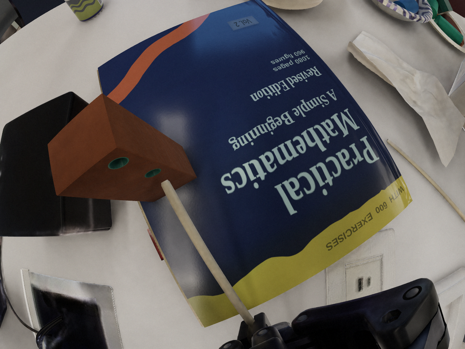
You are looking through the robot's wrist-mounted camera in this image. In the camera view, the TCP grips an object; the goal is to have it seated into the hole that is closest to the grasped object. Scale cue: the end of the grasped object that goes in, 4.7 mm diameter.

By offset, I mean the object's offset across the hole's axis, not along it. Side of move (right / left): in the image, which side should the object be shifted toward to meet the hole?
Left
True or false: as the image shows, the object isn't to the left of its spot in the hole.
True
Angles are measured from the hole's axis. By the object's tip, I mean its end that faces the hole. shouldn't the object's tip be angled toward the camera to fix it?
no
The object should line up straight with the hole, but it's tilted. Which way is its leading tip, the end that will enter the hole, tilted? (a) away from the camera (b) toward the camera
b
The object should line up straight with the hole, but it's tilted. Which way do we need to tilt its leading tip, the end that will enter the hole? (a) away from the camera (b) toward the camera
a
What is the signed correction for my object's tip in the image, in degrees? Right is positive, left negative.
4°
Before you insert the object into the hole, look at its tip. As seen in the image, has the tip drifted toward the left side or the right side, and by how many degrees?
The left side, 4 degrees
